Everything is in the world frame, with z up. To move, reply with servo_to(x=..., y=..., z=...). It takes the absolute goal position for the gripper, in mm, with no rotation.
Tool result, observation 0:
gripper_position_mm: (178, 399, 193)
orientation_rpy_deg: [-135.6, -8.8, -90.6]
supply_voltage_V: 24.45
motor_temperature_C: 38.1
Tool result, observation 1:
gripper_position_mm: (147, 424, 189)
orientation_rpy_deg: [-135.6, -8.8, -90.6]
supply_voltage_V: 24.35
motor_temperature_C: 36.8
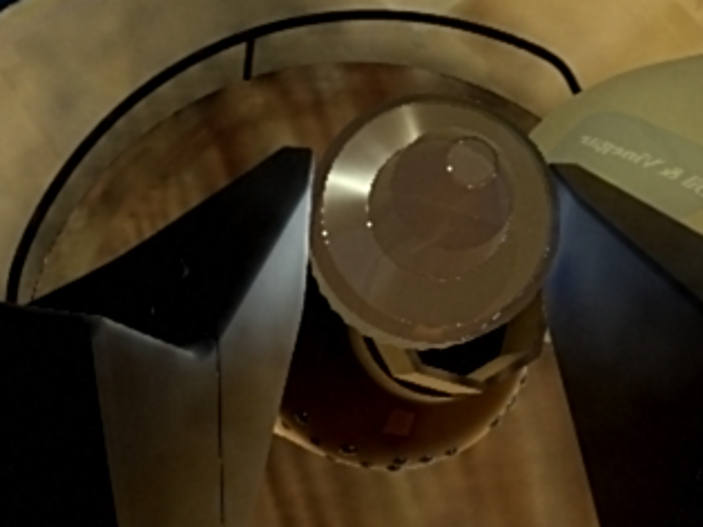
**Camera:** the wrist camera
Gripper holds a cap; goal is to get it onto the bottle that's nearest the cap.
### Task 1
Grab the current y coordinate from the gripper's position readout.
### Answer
424
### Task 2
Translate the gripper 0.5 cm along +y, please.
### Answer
servo_to(x=147, y=429, z=189)
